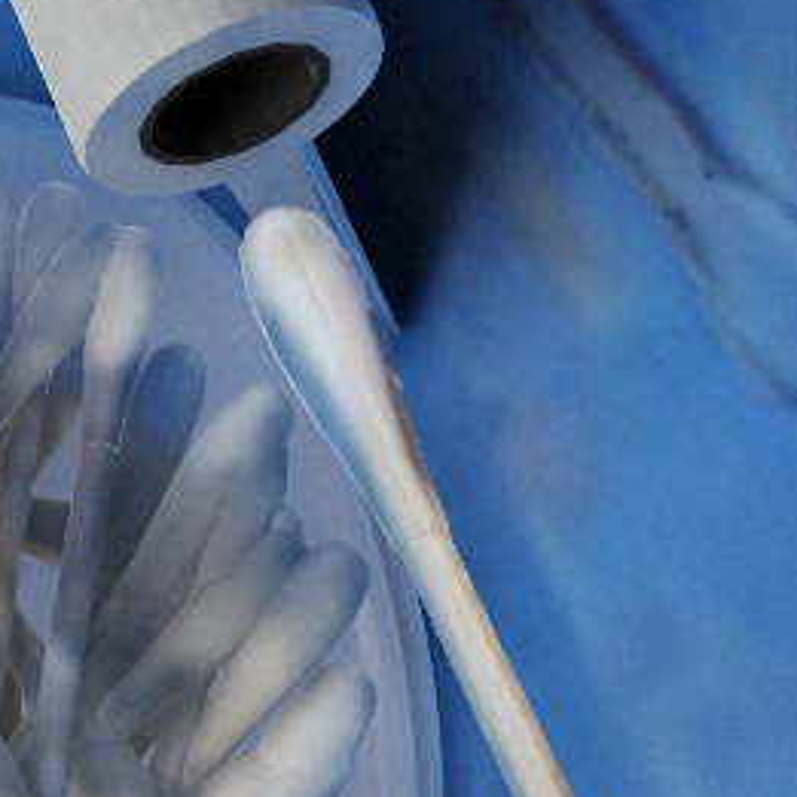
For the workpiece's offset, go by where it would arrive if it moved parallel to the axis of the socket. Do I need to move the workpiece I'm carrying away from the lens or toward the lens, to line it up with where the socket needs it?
I need to move it toward the lens.
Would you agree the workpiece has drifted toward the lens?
No
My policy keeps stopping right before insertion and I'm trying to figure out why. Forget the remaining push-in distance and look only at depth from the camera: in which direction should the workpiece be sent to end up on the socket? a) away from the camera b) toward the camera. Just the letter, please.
b
